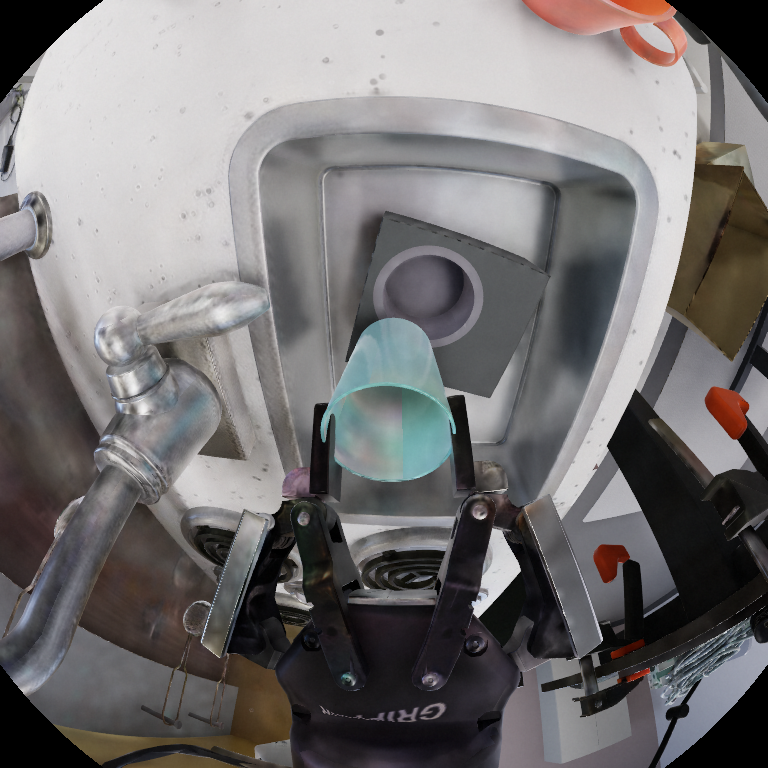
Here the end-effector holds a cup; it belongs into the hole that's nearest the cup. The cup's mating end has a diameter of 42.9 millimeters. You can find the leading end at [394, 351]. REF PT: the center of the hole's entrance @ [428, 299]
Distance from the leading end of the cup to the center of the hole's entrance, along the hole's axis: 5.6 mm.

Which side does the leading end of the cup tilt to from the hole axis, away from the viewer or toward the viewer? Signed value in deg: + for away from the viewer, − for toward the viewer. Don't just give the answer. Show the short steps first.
Leading end at [394, 351]
50 mm back along its center line: [391, 410]
If it were straight, that would be at [391, 412]
The difference has a component of 2.2 px toward the viewer
At about 1.98 px/mm, that's 2.2 / 1.98 = 1.1 mm
Its tail end leans asin(1.1 / 50) = 1° that way, so its leading end points away from the viewer
Final answer: 1
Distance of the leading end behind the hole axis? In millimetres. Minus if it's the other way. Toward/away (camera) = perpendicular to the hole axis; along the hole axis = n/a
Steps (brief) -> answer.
Leading end at [394, 351], hole at [428, 299]
Gap along the axis ≈ 5.6 mm
Pushed straight in, it lands at [394, 346]
Its miss has a component of 44.2 px away from the viewer
Scale that way ≈ 1.77 px/mm
Offset = 44.2 / 1.77 = 25.0 mm
Final answer: 25.0
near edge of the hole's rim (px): [426, 254]
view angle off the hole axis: 20 degrees
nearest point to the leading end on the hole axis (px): [429, 303]
